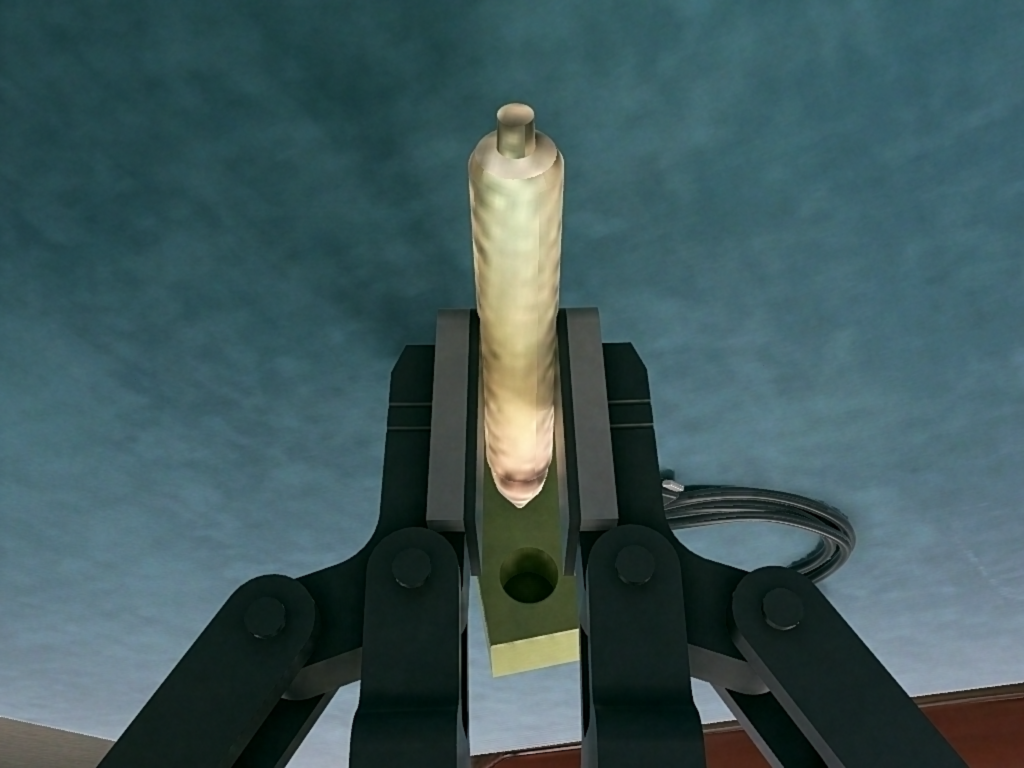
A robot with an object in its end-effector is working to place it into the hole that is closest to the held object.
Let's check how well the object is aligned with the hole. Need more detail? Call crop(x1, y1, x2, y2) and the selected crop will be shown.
crop(370, 350, 680, 660)
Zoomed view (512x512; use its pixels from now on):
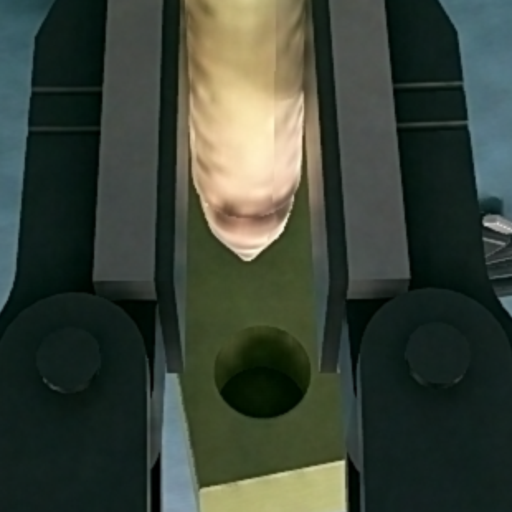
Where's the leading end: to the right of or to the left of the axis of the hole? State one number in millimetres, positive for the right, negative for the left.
-2
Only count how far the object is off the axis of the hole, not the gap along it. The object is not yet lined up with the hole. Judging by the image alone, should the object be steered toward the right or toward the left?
Toward the right
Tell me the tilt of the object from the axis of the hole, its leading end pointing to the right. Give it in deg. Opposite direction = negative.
1
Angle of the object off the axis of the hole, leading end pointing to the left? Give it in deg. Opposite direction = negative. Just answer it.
-1
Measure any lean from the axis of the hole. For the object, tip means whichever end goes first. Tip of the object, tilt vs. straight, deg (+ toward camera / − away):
5°
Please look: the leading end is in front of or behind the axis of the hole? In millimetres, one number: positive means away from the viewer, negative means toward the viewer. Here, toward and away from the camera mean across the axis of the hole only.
10
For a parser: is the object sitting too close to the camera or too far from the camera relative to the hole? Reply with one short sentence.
It is too far from the camera.
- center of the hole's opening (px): (262, 371)
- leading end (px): (247, 255)
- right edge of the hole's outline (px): (311, 372)
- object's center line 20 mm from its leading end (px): (246, 168)
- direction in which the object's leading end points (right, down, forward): [0.01, 0.60, 0.80]
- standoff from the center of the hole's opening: 14 mm
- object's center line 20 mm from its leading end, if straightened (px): (248, 181)
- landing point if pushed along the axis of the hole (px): (247, 298)
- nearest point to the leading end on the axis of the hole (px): (263, 331)
